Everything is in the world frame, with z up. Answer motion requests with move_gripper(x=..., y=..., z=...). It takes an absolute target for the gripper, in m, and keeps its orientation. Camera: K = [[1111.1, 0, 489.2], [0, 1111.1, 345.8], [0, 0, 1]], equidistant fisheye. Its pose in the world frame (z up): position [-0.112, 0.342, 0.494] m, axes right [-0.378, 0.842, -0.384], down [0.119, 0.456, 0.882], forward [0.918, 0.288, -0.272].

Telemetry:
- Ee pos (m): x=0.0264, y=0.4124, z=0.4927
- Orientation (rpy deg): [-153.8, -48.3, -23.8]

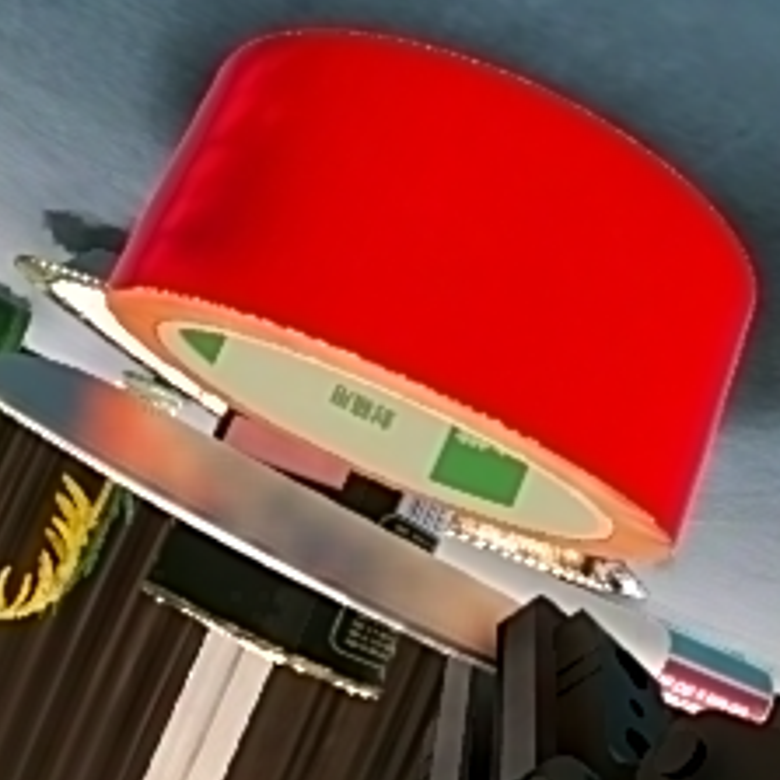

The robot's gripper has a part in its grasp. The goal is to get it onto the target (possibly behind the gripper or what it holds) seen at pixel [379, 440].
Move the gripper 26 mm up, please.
move_gripper(x=0.0264, y=0.4124, z=0.5187)
